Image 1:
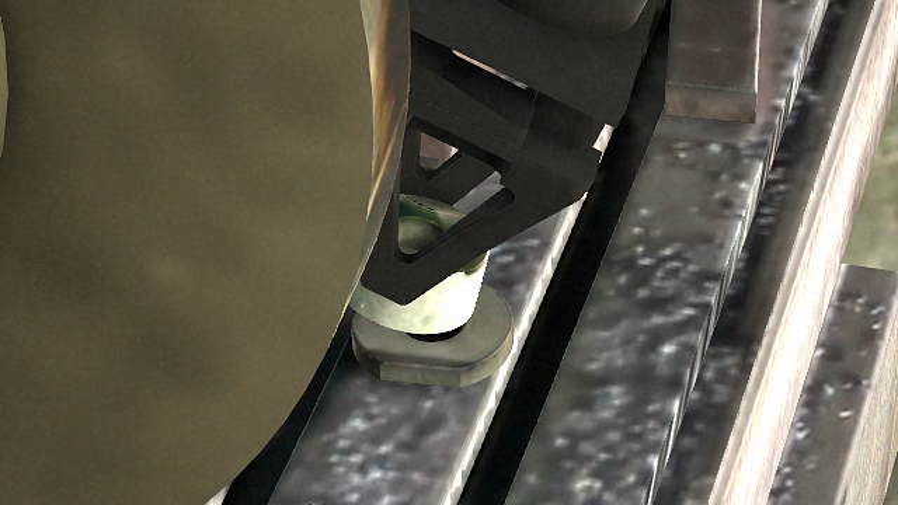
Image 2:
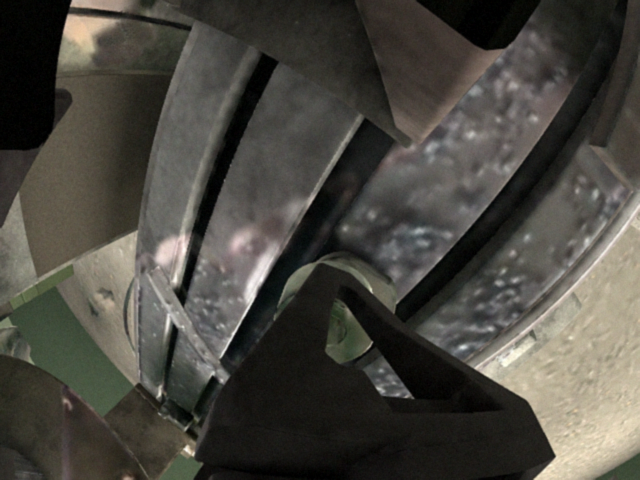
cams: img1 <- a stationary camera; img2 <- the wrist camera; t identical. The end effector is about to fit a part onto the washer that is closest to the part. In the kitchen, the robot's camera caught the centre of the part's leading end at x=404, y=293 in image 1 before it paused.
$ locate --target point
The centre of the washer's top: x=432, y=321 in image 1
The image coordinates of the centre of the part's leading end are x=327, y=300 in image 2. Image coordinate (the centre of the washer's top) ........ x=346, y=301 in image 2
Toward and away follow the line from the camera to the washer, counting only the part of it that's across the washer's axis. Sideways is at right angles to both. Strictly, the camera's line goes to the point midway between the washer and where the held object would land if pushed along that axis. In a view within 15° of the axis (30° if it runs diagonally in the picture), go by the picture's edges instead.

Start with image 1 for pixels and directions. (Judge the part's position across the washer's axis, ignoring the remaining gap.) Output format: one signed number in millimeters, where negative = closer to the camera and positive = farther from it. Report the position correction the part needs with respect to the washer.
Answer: -3

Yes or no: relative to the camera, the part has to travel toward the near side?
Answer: Yes

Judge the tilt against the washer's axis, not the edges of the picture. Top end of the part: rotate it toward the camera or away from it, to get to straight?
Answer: Toward

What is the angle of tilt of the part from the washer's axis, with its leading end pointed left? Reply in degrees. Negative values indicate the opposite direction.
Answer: 15

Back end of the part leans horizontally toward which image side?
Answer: Right

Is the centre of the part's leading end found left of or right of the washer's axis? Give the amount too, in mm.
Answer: left, 7 mm

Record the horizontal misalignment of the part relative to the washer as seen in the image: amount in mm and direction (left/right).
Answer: 7 mm left

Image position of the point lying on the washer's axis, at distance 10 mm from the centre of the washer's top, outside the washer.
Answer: x=431, y=294

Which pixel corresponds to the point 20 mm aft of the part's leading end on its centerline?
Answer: x=419, y=235

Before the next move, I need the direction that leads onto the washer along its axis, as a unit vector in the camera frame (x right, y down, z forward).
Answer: [0.03, 0.79, 0.61]

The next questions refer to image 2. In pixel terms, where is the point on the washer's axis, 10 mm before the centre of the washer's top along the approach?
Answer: x=340, y=313

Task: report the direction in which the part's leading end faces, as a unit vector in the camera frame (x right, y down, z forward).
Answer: [0.09, -0.40, 0.91]

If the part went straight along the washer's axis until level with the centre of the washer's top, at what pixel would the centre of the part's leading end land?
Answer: x=333, y=290

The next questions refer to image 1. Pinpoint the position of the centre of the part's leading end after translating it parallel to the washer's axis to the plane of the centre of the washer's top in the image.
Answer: x=406, y=316

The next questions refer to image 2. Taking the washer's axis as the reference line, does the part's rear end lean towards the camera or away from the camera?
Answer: towards

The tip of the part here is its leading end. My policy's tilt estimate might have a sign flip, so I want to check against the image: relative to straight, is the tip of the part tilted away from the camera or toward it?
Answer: The tip is tilted away from the camera.

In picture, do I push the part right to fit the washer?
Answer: Yes

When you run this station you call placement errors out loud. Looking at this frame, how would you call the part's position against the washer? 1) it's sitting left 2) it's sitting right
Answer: 1
